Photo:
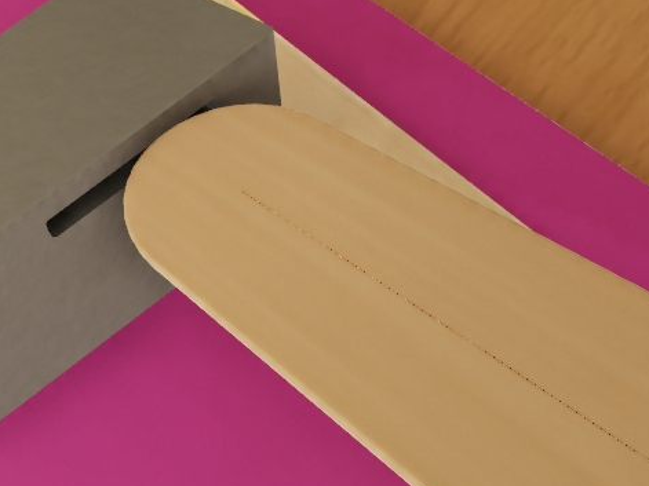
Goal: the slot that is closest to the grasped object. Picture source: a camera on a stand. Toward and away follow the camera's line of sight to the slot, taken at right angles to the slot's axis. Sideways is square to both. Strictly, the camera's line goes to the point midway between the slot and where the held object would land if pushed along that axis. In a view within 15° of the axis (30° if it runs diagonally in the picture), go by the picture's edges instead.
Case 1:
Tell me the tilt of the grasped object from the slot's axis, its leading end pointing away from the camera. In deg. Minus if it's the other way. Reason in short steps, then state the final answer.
If it were straight, the grasped object would be seen about 50° from end-on
It's seen about 56° from end-on
Its rear end leans 56 - 50 = 6° away from the camera, so its leading end points toward the camera
Final answer: -6
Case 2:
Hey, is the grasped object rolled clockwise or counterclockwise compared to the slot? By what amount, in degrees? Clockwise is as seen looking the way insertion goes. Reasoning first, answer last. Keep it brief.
Across its leading end, its midline runs from [123, 169] to [196, 110]
Matched to the slot, that would run from [123, 169] to [196, 111]
So it's rolled about 0°
Final answer: 0°
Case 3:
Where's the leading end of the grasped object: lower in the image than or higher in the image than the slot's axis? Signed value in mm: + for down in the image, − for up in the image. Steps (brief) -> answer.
Leading end at [160, 140], slot at [134, 168]
Gap along the axis ≈ 1.3 mm
Pushed straight in, it lands at [153, 135]
Its miss has a component of 37.3 px up in the image
Scale that way ≈ 7.99 px/mm
Offset = 37.3 / 7.99 = 4.7 mm
Final answer: -4.7
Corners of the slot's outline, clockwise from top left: [44, 222], [216, 96], [220, 116], [53, 239]
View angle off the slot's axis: 50°
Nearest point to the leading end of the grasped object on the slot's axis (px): [141, 173]
